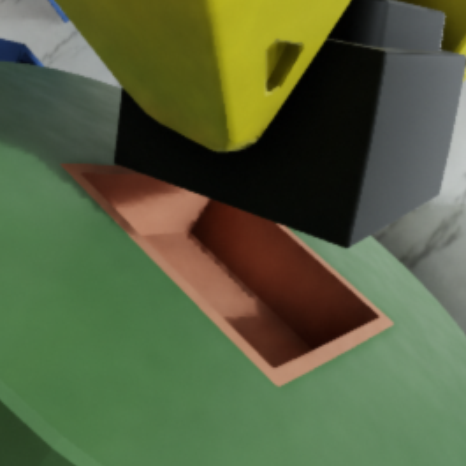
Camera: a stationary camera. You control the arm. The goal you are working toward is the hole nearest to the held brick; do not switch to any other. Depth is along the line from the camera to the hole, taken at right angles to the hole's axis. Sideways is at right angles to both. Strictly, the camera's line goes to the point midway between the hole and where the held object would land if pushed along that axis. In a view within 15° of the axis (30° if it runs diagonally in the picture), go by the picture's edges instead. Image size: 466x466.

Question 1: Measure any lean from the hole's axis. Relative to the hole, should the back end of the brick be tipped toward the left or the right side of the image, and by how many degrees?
Toward the right side, 22 degrees
